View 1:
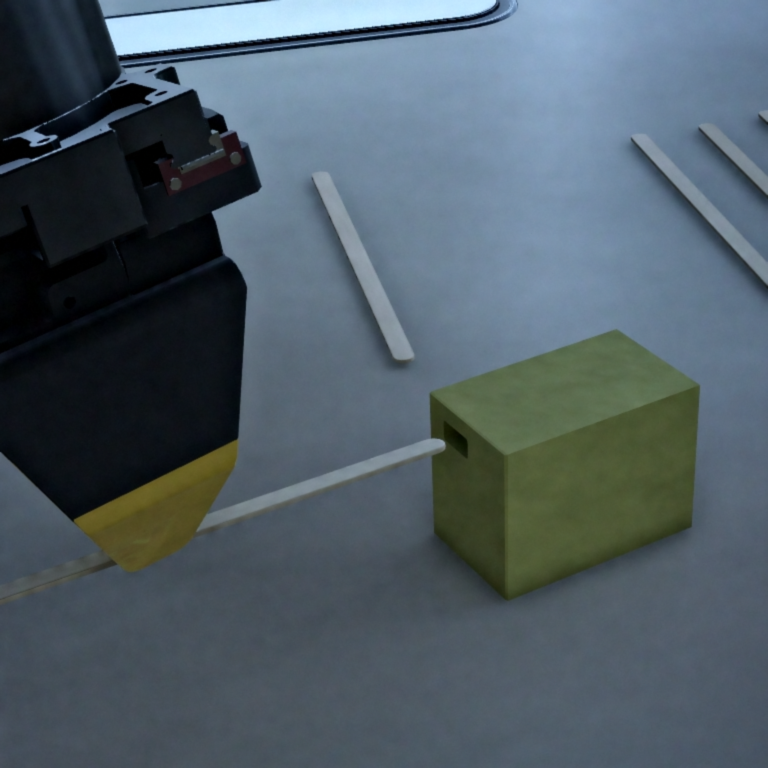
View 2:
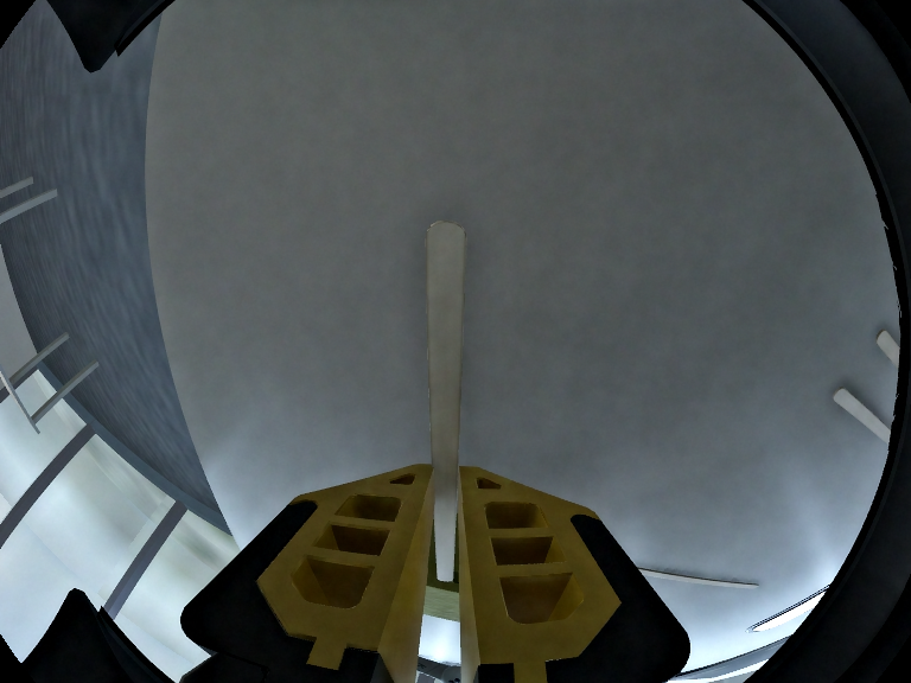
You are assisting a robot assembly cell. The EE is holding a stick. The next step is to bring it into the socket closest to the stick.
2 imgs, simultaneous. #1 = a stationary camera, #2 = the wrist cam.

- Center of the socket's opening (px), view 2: [461, 578]
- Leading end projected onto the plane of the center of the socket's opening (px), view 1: [469, 433]
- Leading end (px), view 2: [445, 580]
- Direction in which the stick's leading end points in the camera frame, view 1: [0.87, -0.28, 0.41]
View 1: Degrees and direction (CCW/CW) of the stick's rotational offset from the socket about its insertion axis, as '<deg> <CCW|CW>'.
9 CCW
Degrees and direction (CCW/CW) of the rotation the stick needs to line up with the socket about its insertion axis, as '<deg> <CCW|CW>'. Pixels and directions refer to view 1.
9 CW
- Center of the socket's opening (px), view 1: [455, 439]
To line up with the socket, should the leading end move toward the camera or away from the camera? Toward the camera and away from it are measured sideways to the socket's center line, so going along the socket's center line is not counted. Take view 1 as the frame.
Away
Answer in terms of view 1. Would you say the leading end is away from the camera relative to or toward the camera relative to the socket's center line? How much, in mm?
7.9 mm toward
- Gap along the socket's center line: 7.1 mm
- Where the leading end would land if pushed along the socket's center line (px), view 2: [445, 585]
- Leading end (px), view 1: [443, 442]
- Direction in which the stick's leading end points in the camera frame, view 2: [-0.02, 0.83, 0.55]
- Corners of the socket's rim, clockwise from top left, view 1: [443, 419], [467, 439], [467, 459], [443, 439]
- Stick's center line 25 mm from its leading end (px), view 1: [347, 475]
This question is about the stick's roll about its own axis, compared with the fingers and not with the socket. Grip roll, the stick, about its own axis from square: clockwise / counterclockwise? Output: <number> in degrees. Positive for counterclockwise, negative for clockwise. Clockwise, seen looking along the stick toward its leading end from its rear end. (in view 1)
-2
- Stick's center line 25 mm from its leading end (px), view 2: [445, 557]
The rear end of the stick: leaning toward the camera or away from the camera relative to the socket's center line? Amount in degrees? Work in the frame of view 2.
0°
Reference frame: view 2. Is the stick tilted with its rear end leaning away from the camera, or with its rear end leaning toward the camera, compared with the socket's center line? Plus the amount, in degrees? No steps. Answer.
0°
